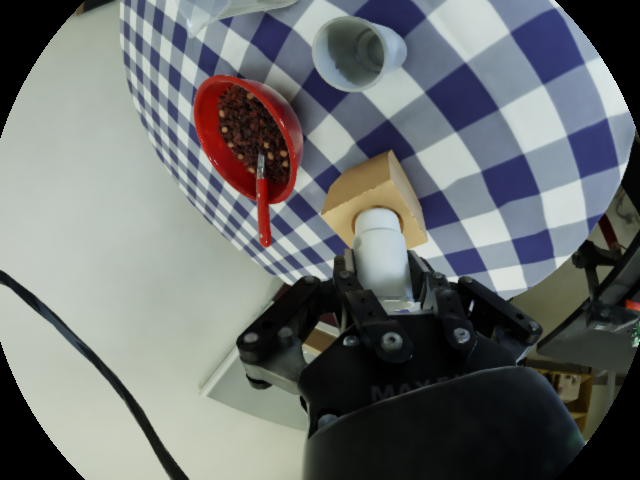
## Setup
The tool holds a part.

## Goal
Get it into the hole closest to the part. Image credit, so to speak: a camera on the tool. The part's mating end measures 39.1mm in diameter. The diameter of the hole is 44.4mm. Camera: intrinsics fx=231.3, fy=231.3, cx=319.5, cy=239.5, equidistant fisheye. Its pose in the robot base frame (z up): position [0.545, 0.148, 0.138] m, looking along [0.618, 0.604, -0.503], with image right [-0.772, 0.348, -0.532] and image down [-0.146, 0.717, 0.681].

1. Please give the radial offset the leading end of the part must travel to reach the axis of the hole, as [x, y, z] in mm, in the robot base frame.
[2.1, 15.0, 0.9]

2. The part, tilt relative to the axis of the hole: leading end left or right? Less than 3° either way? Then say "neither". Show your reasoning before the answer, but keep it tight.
Leading end at (376, 217)
50 mm back along its center line: (380, 280)
If it were straight, that would be at (374, 267)
The difference has a component of 7.6 px right
At about 1.52 px/mm, that's 7.6 / 1.52 = 5.0 mm
Its rear end leans asin(5.0 / 50) = 6° that way, so its leading end points left
Answer: left

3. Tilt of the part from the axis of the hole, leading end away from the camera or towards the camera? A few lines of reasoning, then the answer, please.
Leading end at (376, 217)
50 mm back along its center line: (380, 280)
If it were straight, that would be at (374, 267)
The difference has a component of 16.4 px away from the camera
At about 0.95 px/mm, that's 16.4 / 0.95 = 17.3 mm
Its rear end leans asin(17.3 / 50) = 20° that way, so its leading end points towards the camera
Answer: towards

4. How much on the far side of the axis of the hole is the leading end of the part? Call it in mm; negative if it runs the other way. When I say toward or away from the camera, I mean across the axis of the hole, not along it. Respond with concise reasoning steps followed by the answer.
Leading end at (376, 217), hole at (377, 226)
Gap along the axis ≈ 6.5 mm
Pushed straight in, it lands at (376, 212)
Its miss has a component of 14.5 px towards the camera
Scale that way ≈ 0.96 px/mm
Offset = 14.5 / 0.96 = 15.1 mm
Answer: -15.1

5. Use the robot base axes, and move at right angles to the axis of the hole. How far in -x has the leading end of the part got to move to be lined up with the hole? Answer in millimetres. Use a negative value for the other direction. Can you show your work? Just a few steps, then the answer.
Move right ≈ 1.1 mm, along [-0.90, 0.22, -0.37]
Move away from the camera ≈ 15.1 mm, along [0.21, 0.98, 0.08]
x: 1.1 × -0.9 + 15.1 × 0.21 = 2.2 mm
Answer: -2.2
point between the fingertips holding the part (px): (378, 259)
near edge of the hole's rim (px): (378, 205)
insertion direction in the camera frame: [0.20, -0.69, 0.70]
